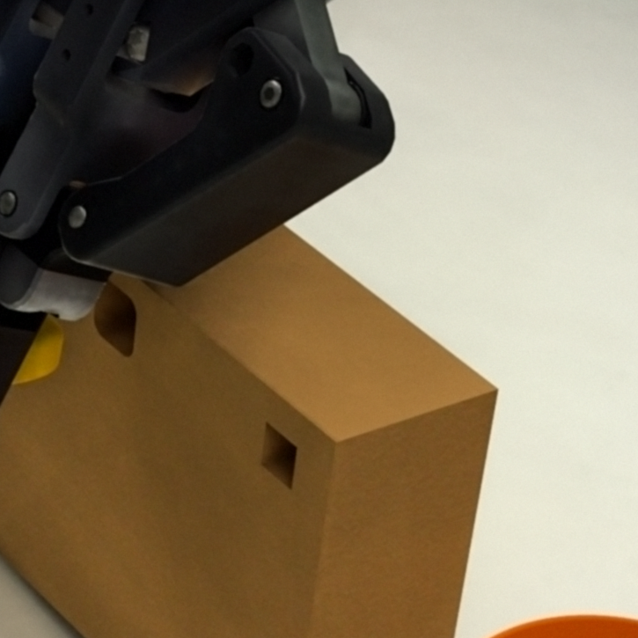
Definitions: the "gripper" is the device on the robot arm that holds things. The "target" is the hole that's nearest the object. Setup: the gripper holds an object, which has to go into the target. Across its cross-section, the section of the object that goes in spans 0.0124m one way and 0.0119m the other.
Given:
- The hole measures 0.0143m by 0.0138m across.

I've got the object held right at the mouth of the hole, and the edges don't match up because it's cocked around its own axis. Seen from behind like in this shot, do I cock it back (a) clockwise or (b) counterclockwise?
b

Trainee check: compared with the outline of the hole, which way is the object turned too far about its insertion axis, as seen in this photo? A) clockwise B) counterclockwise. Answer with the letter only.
A

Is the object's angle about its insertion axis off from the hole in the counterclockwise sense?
No.
